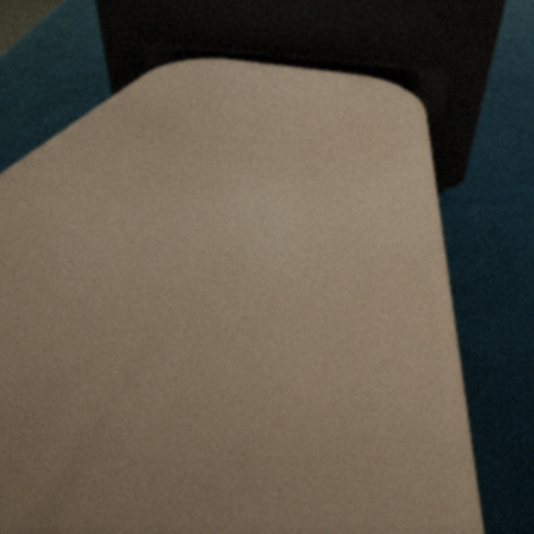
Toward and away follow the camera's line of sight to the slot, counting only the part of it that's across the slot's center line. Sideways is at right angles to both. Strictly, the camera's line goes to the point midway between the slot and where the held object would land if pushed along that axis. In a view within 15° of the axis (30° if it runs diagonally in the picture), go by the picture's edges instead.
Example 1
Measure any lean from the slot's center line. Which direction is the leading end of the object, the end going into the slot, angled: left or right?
right

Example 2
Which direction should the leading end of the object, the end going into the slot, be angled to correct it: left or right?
left

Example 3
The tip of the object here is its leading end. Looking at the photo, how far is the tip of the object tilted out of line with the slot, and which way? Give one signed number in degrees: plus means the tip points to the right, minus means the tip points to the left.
4°

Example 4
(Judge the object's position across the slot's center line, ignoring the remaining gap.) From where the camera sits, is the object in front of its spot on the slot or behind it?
in front

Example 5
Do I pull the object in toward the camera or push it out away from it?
Push it out away from the camera, 2 mm.
